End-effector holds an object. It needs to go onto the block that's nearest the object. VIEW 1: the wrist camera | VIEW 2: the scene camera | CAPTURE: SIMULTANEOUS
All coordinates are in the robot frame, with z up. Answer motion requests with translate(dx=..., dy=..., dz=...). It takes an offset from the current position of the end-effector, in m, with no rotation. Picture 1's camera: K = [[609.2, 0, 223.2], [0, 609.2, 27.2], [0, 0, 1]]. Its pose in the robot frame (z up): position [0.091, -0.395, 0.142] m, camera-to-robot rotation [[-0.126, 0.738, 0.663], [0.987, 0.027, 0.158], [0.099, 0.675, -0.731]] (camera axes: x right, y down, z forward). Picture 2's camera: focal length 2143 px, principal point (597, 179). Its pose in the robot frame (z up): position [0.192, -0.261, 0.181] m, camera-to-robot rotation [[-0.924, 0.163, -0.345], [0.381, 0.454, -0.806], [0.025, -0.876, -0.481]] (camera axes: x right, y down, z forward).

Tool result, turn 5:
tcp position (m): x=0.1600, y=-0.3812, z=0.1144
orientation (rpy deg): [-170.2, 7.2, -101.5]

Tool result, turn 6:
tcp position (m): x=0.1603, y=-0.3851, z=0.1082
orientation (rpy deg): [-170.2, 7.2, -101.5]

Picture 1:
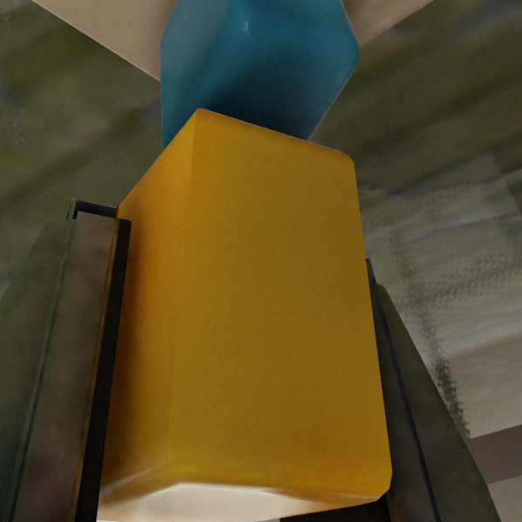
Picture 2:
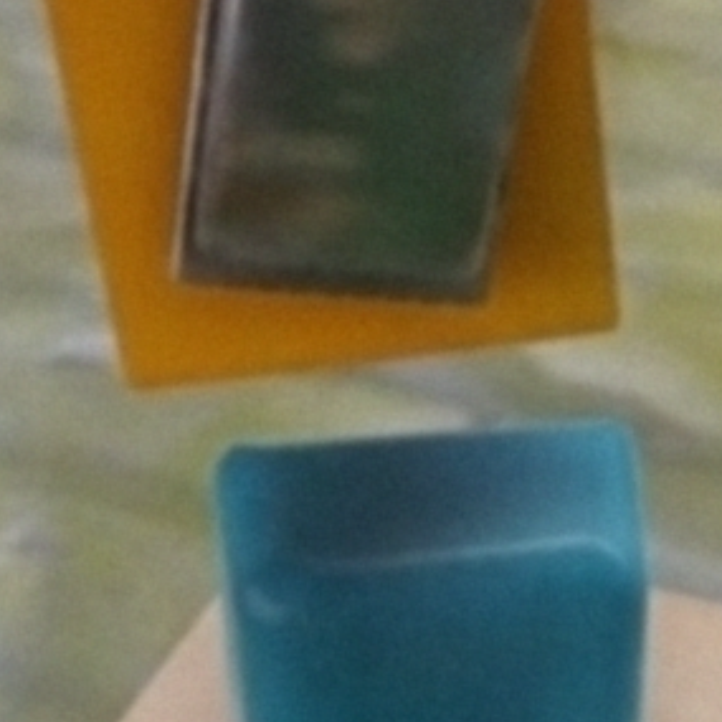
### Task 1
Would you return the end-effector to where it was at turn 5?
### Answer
translate(dx=-0.0003, dy=0.0039, dz=0.0062)
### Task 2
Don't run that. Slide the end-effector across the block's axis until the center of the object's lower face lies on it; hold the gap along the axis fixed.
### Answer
translate(dx=-0.0014, dy=0.0084, dz=0.0000)
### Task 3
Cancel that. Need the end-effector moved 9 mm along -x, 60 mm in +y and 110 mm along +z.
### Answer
translate(dx=-0.0090, dy=0.0600, dz=0.1100)
